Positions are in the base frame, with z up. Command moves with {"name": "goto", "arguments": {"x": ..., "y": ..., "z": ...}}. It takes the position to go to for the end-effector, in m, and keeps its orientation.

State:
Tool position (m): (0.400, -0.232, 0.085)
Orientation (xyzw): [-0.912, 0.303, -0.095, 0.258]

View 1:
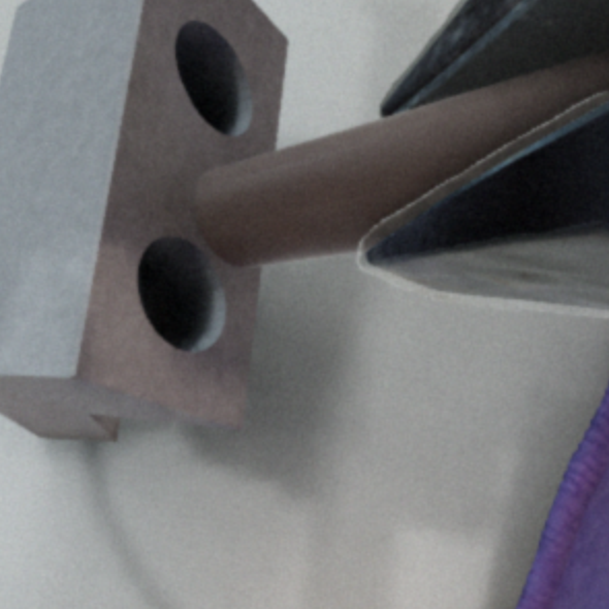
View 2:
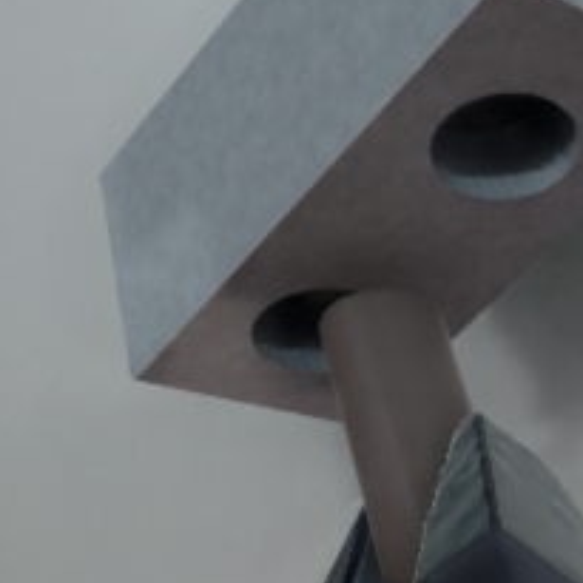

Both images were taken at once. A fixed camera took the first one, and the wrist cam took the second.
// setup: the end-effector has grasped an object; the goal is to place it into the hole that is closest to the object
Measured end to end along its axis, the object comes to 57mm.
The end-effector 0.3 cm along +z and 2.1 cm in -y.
{"name": "goto", "arguments": {"x": 0.400, "y": -0.253, "z": 0.088}}
